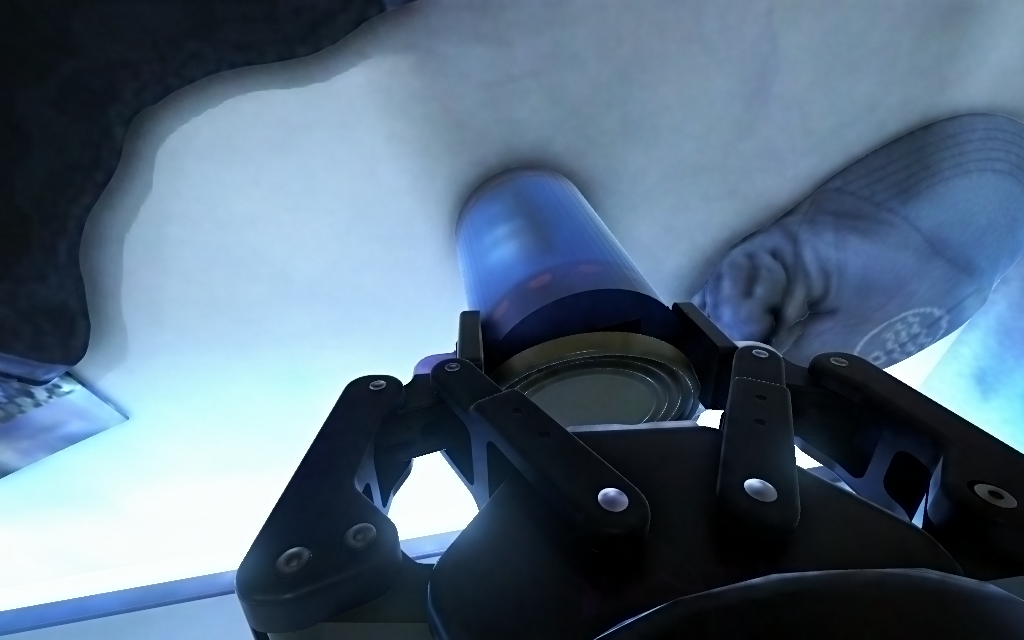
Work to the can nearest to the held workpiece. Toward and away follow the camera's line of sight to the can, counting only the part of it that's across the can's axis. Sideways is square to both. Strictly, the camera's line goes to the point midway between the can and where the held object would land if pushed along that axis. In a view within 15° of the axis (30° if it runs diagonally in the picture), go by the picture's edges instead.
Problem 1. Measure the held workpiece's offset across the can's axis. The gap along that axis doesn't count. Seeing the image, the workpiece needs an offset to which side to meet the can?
The right
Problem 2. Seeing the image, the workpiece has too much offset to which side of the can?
The left
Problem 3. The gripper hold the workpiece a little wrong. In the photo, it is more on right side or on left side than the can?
Left side
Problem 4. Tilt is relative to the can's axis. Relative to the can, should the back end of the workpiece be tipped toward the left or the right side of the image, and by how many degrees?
Toward the right side, 9 degrees
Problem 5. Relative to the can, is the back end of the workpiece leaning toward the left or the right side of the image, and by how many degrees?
Toward the left side, 9 degrees
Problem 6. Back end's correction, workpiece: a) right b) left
a
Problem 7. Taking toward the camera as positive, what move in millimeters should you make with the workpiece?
3.6 mm
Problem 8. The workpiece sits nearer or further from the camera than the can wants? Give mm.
Further, 3.6 mm.
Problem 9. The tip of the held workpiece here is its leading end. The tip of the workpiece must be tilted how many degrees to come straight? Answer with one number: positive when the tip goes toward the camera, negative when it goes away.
-6°
